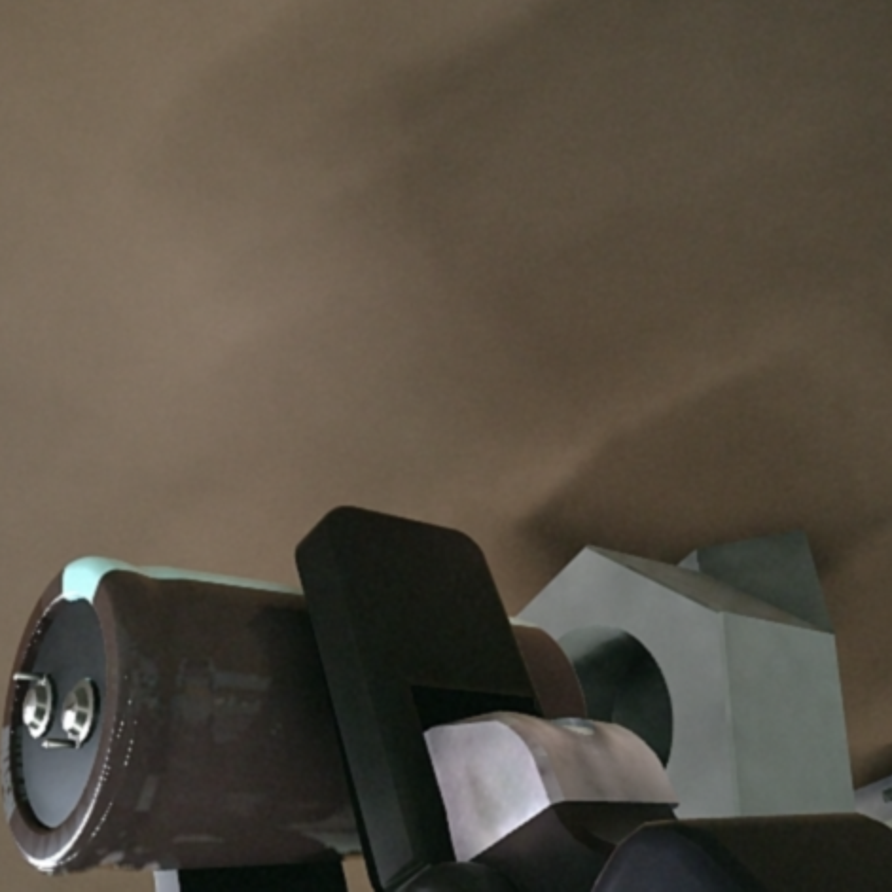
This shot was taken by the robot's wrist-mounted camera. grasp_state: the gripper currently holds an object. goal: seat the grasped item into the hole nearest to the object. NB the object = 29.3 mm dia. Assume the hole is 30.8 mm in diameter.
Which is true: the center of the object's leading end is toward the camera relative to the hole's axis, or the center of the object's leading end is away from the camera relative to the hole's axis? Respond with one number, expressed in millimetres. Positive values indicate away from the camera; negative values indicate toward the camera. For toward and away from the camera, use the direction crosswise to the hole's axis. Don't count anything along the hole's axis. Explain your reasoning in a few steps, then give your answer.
Leading end at (505,731), hole at (593,721)
Gap along the axis ≈ 32.4 mm
Pushed straight in, it lands at (661,742)
Its miss has a component of 68.6 px toward the camera
Scale that way ≈ 5.16 px/mm
Offset = 68.6 / 5.16 = 13.3 mm
Answer: -13.3

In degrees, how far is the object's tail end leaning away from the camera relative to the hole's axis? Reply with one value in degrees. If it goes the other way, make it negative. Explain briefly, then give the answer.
If it were straight, the object would be seen about 46° from end-on
It's seen about 45° from end-on
Its tail end leans 46 - 45 = 1° toward the camera, so its leading end points away from the camera
Answer: -1

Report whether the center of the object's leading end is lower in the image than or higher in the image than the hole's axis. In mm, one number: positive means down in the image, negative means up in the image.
2.3

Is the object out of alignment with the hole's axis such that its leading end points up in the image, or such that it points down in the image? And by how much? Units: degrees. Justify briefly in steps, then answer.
Leading end at (505,731)
50 mm back along its center line: (155,713)
If it were straight, that would be at (152,704)
The difference has a component of 8.8 px down in the image
At about 10.29 px/mm, that's 8.8 / 10.29 = 0.9 mm
Its tail end leans asin(0.9 / 50) = 1° that way, so its leading end points up in the image
Answer: 1° up
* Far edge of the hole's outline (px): (524,716)
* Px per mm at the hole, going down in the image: 6.5
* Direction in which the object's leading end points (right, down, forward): [0.76, 0.21, 0.61]
